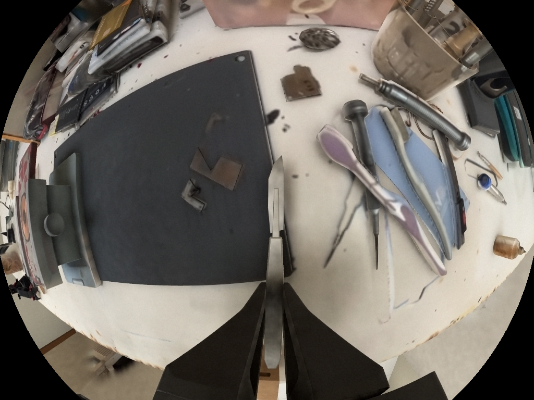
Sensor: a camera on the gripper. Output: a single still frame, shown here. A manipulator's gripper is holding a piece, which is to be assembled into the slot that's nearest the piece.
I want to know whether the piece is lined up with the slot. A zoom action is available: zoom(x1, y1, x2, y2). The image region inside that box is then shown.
zoom(220, 300, 320, 400)
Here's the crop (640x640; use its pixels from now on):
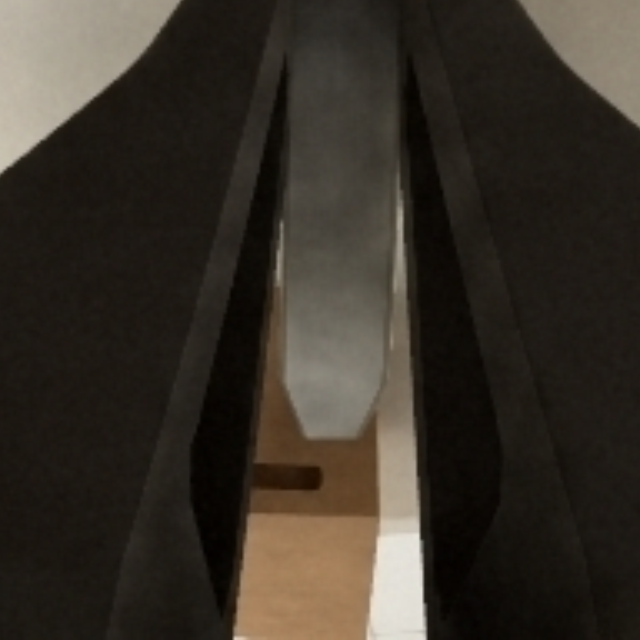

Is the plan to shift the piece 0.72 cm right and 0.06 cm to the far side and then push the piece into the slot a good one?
Not yet. That move goes the wrong way. Swing the piece's rear end 4 degrees to the near side, pivoting on its leading end. Move the piece 0.72 cm left and 0.06 cm to the far side. Then guide it straight in.
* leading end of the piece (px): (331, 432)
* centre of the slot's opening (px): (268, 476)
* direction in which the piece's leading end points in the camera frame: [-0.01, 1.00, -0.06]
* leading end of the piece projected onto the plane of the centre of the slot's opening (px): (329, 480)
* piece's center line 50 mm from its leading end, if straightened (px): (346, 121)
